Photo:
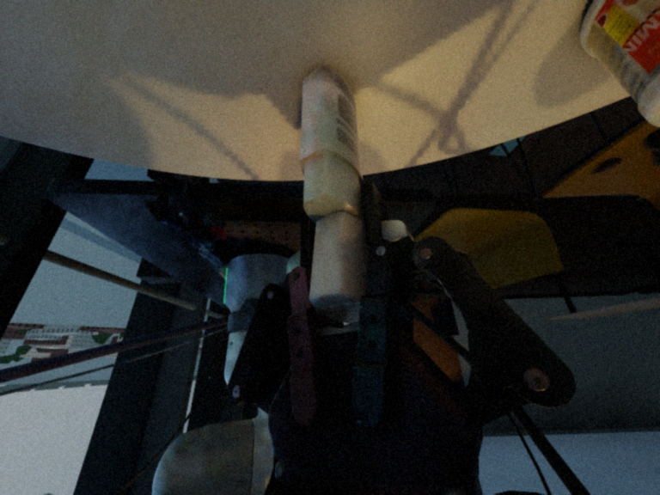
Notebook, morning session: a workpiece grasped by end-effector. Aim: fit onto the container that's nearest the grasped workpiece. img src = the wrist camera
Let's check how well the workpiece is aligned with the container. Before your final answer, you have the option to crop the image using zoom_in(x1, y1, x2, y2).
zoom_in(220, 140, 420, 340)
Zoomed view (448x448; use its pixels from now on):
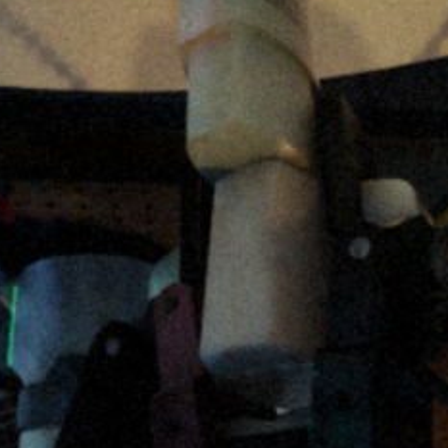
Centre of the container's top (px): [259, 173]
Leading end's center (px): [290, 219]
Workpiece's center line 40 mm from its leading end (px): [288, 371]
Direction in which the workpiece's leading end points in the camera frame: [0.05, -0.84, 0.53]
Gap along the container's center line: 5.4 mm
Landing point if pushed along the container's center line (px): [288, 201]
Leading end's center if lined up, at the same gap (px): [260, 193]

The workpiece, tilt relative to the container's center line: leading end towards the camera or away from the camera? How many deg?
Away, 7°

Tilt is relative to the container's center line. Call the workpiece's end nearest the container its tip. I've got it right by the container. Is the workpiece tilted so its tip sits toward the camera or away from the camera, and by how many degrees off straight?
Tip away from the camera, 7°

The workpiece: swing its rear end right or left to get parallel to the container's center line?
Right

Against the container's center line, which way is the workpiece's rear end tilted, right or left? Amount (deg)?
Left, 4°

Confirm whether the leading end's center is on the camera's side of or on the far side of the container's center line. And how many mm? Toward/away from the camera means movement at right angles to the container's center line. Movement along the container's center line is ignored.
Far side, 14.2 mm

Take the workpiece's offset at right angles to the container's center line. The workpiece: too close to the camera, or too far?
Too far

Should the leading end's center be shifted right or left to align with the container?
Left

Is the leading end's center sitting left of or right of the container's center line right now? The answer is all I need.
Right
